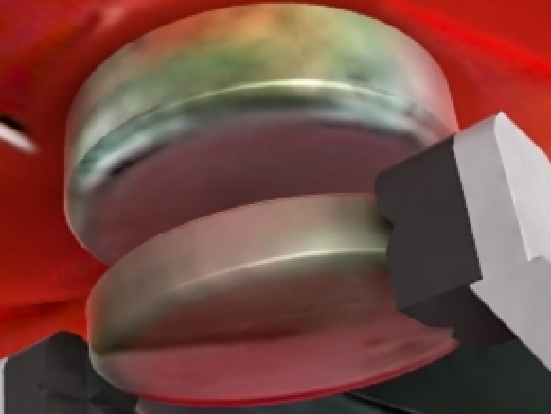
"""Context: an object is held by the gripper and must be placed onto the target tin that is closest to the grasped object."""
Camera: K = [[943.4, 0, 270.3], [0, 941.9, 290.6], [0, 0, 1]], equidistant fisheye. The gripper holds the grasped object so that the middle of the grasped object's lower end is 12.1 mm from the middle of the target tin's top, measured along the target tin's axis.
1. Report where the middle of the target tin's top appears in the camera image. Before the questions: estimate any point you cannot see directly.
(269, 212)
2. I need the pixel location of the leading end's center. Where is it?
(288, 288)
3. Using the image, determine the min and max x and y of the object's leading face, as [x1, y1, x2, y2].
[85, 189, 485, 358]
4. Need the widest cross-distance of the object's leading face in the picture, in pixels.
405 px
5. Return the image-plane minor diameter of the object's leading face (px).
158 px
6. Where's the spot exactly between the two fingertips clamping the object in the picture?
(231, 262)
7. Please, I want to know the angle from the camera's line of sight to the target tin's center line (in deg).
60 deg
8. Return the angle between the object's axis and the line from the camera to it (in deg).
68 deg
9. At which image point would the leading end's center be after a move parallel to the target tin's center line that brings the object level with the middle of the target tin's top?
(279, 211)
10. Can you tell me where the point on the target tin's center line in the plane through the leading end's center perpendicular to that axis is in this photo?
(277, 290)
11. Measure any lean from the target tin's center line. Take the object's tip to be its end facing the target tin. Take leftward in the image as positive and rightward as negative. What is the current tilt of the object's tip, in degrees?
3°
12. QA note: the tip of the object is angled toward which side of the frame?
Left
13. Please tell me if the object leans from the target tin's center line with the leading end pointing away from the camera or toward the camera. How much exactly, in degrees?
Toward, 3 deg
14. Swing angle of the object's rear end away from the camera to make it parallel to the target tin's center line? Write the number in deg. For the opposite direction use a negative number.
-3
